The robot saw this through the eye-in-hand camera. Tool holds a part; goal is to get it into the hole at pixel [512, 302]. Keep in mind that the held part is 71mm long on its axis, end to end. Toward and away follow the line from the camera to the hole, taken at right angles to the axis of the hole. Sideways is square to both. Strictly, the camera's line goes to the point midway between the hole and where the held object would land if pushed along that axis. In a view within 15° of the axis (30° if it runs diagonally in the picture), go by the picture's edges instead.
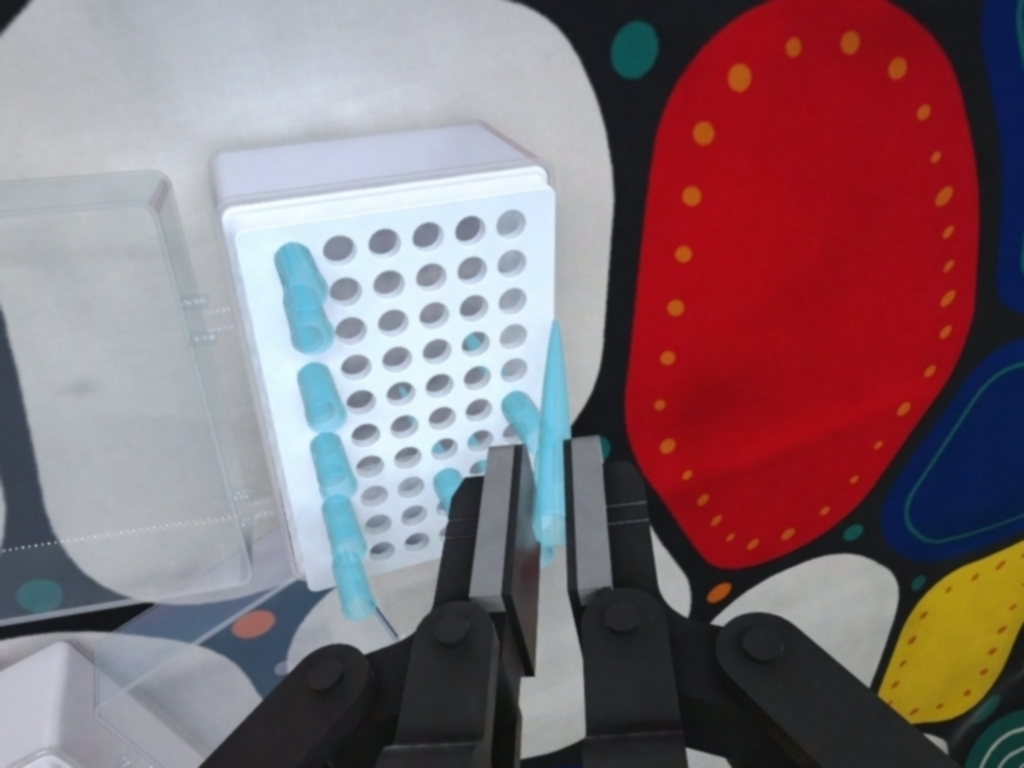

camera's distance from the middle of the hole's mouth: 21.2 cm
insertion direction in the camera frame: [-0.35, -0.49, 0.79]
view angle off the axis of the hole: 33°
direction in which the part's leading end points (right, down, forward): [0.05, -0.61, 0.79]
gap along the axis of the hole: 9 mm
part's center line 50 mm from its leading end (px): x=554, y=453
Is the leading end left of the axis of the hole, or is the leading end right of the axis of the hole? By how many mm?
right, 5 mm
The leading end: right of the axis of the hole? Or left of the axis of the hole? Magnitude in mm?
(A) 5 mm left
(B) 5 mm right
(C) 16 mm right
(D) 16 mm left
B
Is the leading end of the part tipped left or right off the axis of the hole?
right
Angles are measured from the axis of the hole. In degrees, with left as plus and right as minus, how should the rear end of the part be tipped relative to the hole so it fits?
-22°
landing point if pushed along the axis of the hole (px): x=541, y=305
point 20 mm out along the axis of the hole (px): x=542, y=336
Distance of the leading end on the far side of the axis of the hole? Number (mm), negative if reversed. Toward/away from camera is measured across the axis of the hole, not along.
7
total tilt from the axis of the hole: 24°
